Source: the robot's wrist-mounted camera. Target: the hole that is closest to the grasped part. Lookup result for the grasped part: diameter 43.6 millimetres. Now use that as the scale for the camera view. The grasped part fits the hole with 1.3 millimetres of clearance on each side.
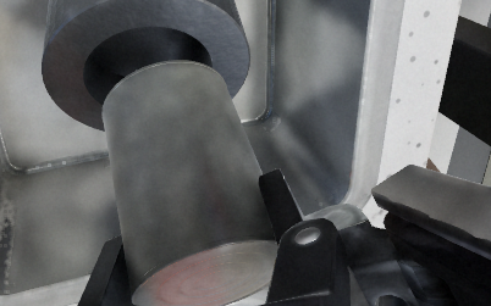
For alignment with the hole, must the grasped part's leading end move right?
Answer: no
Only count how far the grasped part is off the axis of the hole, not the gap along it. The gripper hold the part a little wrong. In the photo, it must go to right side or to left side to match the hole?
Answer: Left side
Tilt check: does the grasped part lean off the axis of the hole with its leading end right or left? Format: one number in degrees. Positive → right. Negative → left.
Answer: -7
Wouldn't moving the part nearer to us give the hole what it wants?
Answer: Yes
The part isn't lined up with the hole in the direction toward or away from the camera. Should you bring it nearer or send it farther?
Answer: Nearer
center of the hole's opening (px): (148, 75)
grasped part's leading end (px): (165, 105)
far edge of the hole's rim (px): (154, 114)
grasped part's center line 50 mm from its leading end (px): (205, 244)
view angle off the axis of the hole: 47°
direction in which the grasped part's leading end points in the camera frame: [-0.24, -0.70, 0.68]
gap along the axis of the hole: 13.3 mm
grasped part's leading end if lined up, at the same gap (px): (151, 104)
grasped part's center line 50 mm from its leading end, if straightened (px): (184, 248)
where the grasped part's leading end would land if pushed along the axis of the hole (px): (162, 77)
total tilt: 7°
